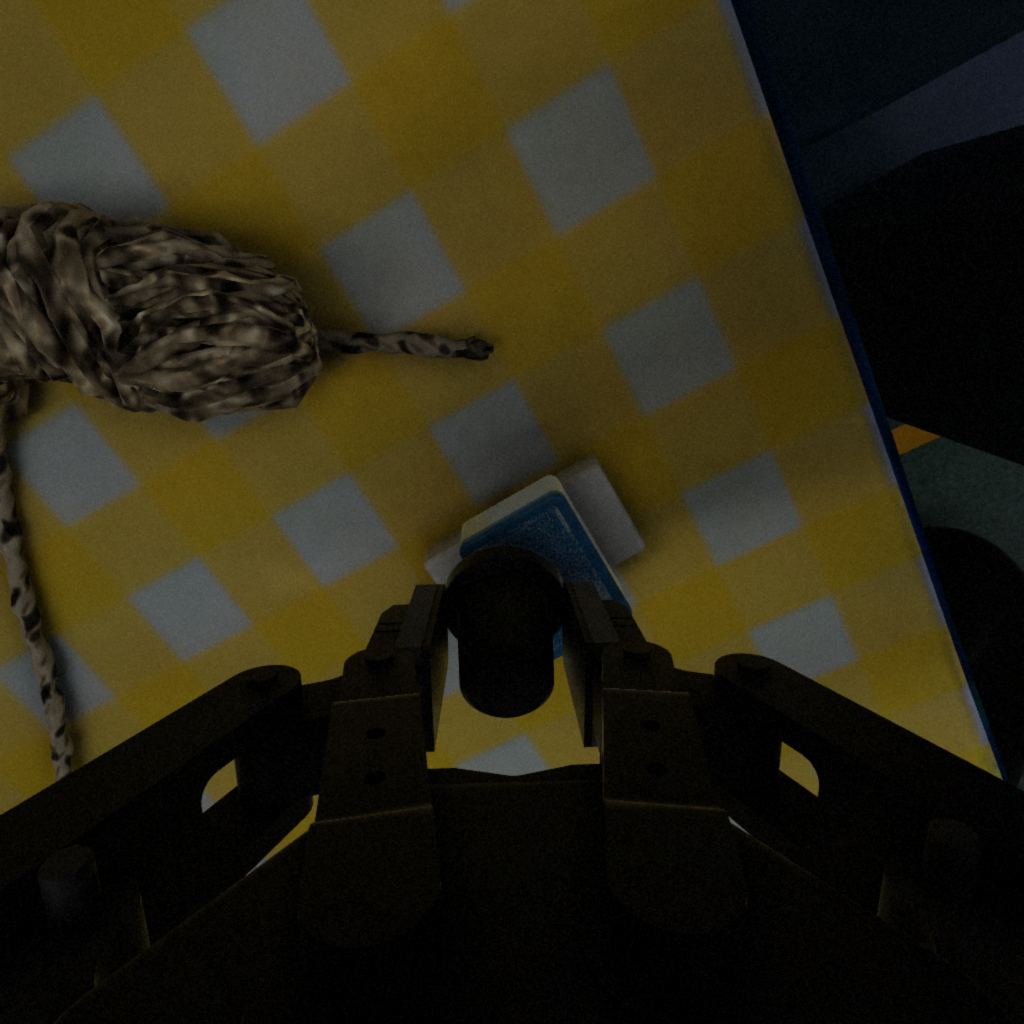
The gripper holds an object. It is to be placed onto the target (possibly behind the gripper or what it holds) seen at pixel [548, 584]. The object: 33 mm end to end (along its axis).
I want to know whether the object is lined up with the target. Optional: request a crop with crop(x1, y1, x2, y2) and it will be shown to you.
crop(220, 340, 710, 830)
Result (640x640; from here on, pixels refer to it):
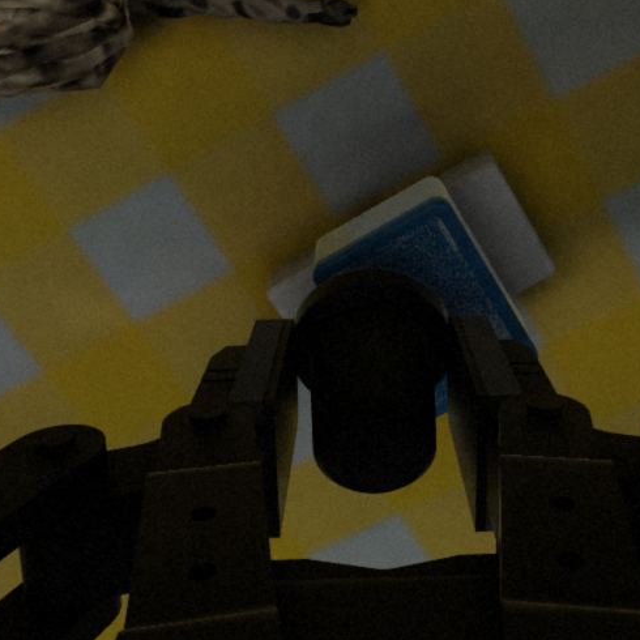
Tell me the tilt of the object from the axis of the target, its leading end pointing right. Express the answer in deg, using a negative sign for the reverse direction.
2
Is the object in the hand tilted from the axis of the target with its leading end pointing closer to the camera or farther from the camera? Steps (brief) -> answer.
Leading end at [371, 331]
30 mm back along its center line: [375, 442]
If it were straight, that would be at [376, 416]
The difference has a component of 26.6 px farther from the camera
At about 5.19 px/mm, that's 26.6 / 5.19 = 5.1 mm
Its back end leans asin(5.1 / 30) = 10° that way, so its leading end points closer to the camera
Final answer: Closer
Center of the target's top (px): [428, 319]
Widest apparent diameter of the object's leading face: 158 px
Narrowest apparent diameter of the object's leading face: 125 px
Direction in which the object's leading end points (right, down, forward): [-0.03, -0.50, 0.86]
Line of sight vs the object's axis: 37 deg
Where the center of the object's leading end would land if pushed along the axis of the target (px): [371, 321]
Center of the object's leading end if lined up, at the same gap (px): [430, 329]
